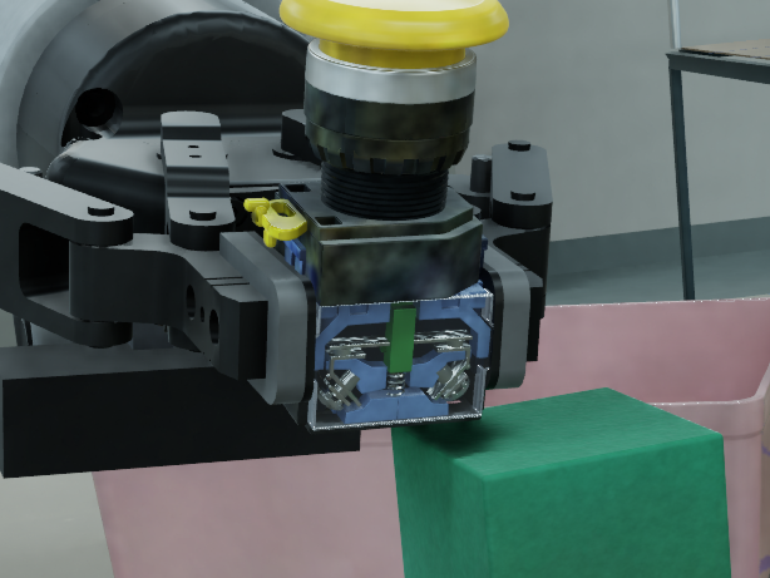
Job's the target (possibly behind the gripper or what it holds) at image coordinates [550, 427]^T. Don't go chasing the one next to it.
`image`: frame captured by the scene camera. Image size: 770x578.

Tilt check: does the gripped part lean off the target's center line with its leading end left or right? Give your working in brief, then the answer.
Leading end at (374, 398)
50 mm back along its center line: (390, 132)
If it were straight, that would be at (348, 123)
The difference has a component of 42.5 px right
At about 5.73 px/mm, that's 42.5 / 5.73 = 7.4 mm
Its upper end leans asin(7.4 / 50) = 9° that way, so its leading end points left
Answer: left
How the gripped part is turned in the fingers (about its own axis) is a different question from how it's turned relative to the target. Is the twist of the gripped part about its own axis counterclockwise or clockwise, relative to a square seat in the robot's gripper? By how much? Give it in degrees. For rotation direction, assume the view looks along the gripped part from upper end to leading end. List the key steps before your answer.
Across its leading end, its midline runs from (281, 406) to (464, 391)
Square in the fingers, that would run from (281, 406) to (464, 391)
So it's rolled about 0°
Answer: 0°
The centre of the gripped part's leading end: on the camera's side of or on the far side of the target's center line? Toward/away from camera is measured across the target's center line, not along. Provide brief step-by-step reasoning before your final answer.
Leading end at (374, 398), target at (550, 427)
Gap along the axis ≈ 10.7 mm
Pushed straight on, it lands at (380, 456)
Its miss has a component of 14.1 px towards the camera
Scale that way ≈ 1.3 px/mm
Offset = 14.1 / 1.3 = 10.8 mm
Answer: camera's side
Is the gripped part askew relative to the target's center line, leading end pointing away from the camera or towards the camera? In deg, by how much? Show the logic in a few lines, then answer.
If it were straight, the gripped part would be seen about 77° from end-on
It's seen about 67° from end-on
Its upper end leans 77 - 67 = 10° towards the camera, so its leading end points away from the camera
Answer: 10° away
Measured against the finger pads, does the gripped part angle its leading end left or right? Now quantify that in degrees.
1° right
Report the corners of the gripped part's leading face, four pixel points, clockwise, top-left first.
(261, 378), (440, 364), (490, 420), (302, 436)
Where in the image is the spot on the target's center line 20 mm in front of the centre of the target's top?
(542, 323)
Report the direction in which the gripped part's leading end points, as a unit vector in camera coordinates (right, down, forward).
[-0.06, 0.92, 0.38]
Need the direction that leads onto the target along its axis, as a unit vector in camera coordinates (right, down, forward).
[0.09, 0.98, 0.20]
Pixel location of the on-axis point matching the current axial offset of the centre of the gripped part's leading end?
(546, 371)
